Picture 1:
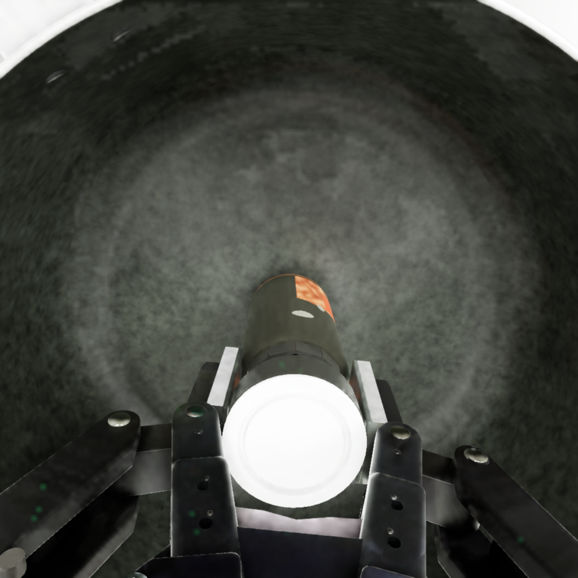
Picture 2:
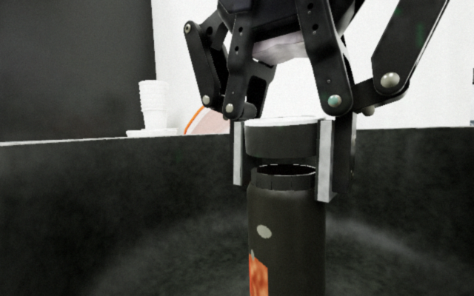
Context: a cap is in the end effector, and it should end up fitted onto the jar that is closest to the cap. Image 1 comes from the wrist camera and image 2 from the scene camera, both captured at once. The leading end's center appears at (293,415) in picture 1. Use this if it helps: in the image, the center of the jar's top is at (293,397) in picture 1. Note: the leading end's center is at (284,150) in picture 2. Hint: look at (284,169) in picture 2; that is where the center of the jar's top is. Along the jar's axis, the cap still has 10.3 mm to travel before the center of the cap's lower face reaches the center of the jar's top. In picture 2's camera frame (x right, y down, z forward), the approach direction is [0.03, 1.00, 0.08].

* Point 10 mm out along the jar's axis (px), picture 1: (294,414)
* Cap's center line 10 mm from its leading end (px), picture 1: (294,432)
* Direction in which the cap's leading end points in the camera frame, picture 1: [0.00, -0.21, 0.98]
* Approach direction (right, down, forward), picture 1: [-0.02, -0.31, 0.95]
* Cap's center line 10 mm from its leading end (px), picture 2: (284,131)
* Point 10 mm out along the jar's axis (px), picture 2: (284,150)
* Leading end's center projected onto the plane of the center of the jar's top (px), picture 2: (285,169)
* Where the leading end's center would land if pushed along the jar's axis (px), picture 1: (293,398)

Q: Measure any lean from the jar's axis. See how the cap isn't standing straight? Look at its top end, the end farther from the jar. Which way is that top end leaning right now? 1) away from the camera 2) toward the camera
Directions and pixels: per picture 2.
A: 2

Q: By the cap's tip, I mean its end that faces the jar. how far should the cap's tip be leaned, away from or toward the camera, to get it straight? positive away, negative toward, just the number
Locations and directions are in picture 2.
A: -6°

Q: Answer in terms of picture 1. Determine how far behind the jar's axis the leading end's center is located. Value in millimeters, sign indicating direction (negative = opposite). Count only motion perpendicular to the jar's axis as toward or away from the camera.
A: +0.2
